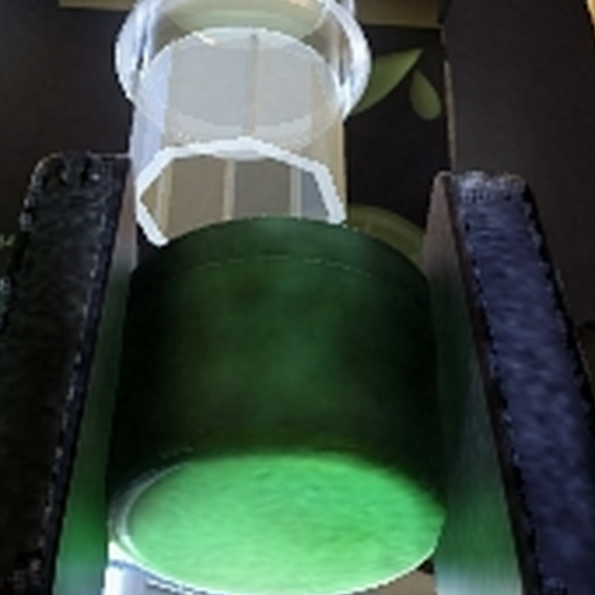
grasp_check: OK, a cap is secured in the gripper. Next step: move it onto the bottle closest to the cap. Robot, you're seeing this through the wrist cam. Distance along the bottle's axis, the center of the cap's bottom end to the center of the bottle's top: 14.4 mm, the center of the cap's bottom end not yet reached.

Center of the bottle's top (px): [235, 206]
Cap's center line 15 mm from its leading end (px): [275, 496]
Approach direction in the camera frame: [0.02, -0.75, 0.67]
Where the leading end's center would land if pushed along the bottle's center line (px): [280, 176]
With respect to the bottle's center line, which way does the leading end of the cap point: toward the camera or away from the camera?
Away
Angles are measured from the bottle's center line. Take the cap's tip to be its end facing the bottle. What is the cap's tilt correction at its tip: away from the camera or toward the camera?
The tip needs 6° toward the camera.
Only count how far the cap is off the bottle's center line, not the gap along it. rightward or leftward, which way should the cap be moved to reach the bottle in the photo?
leftward
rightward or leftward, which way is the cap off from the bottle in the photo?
rightward
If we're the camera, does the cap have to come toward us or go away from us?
away from us
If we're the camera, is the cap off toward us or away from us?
toward us
